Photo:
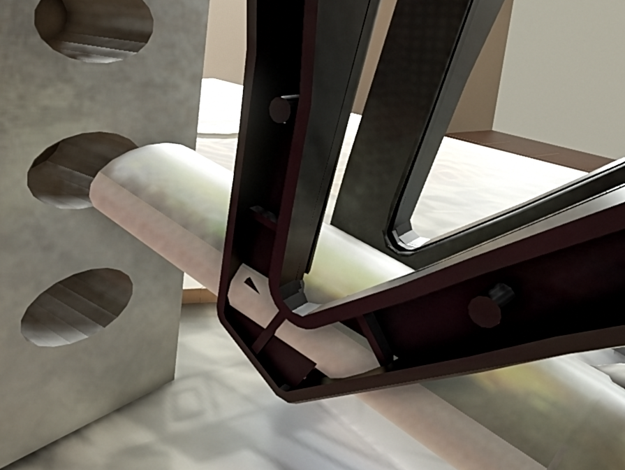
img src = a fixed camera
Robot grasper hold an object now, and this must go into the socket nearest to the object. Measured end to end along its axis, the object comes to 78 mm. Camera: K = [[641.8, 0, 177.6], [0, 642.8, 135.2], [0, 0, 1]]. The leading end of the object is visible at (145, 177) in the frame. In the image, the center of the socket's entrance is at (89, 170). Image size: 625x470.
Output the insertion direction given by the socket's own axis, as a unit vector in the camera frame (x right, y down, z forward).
[-0.72, -0.19, 0.66]

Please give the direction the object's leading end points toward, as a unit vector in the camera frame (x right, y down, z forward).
[-0.68, -0.36, 0.63]

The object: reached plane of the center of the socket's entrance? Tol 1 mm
no

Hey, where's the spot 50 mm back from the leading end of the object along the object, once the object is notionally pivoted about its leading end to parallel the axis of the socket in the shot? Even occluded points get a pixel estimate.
(452, 280)

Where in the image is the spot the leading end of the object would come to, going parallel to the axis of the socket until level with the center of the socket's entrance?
(88, 157)

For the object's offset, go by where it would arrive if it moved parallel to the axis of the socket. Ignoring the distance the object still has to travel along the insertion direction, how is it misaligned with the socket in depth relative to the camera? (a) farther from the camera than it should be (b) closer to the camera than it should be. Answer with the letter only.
b

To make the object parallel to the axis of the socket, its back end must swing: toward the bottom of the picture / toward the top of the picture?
up

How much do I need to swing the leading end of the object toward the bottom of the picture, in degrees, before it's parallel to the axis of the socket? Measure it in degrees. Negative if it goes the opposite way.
10

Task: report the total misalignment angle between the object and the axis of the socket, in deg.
10°
